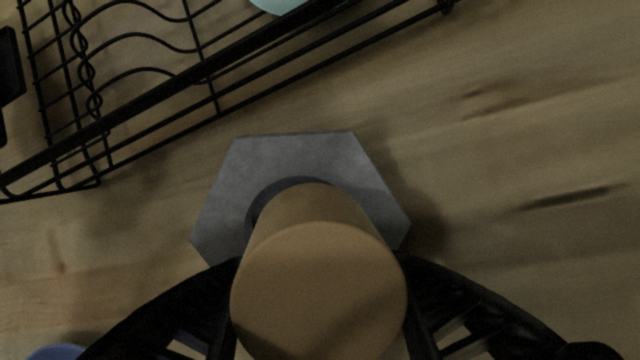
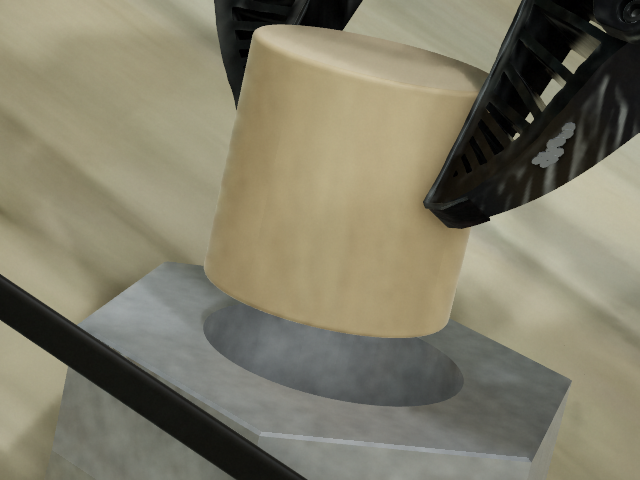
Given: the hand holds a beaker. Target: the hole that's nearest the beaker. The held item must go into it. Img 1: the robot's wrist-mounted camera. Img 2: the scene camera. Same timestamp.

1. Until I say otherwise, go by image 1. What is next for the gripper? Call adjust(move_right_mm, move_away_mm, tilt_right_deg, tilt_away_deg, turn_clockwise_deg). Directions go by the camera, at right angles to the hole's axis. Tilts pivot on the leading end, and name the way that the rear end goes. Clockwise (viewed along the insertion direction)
adjust(-6.0, 0.8, -1, -2, 0)
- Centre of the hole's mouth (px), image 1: (301, 231)
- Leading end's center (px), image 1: (312, 238)
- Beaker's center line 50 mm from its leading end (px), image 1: (319, 295)
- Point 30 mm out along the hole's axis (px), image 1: (300, 255)
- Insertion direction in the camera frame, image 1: [-0.04, -0.18, 0.98]
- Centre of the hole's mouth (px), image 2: (333, 351)
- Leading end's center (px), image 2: (325, 294)
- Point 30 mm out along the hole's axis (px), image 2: (361, 230)
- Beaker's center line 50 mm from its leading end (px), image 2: (373, 86)
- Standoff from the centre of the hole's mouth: 12 mm
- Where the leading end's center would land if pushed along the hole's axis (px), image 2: (314, 342)
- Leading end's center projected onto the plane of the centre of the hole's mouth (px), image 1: (312, 230)
